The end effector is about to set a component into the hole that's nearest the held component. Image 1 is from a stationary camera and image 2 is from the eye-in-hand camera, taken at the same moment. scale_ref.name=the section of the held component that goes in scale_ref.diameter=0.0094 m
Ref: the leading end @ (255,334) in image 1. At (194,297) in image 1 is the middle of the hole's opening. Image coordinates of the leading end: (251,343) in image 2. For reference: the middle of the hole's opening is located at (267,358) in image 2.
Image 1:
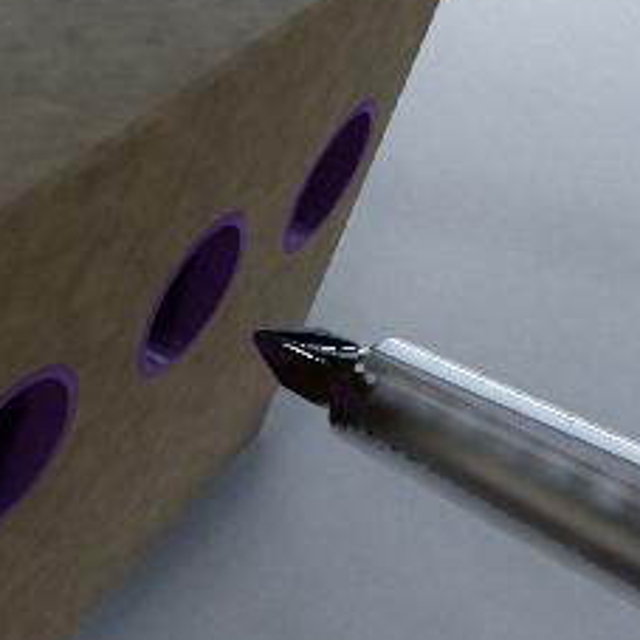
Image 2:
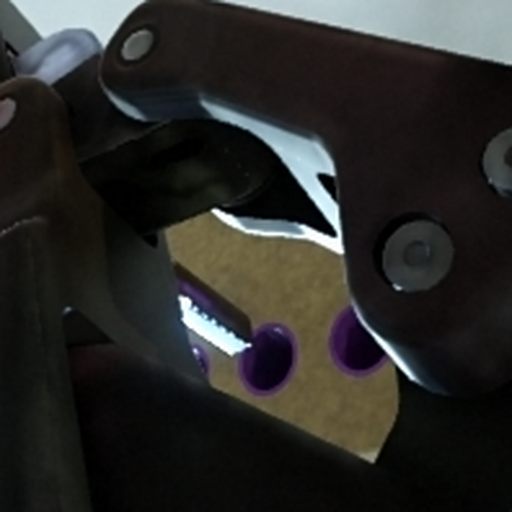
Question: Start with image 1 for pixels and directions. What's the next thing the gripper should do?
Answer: Swing the component's tail end 17° away from the camera, pivoting on its leading end. Then guide it straight in.

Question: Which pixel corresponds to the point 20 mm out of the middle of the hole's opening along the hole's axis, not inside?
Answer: (400,407)

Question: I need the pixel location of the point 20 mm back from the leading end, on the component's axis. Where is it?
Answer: (471,441)

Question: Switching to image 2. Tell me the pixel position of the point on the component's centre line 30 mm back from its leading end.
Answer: (203,308)

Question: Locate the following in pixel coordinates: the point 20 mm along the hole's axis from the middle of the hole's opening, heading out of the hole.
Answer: (221,320)

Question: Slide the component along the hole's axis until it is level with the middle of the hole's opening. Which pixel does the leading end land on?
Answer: (266,355)

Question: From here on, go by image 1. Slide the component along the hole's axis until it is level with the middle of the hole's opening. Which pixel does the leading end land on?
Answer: (195,302)
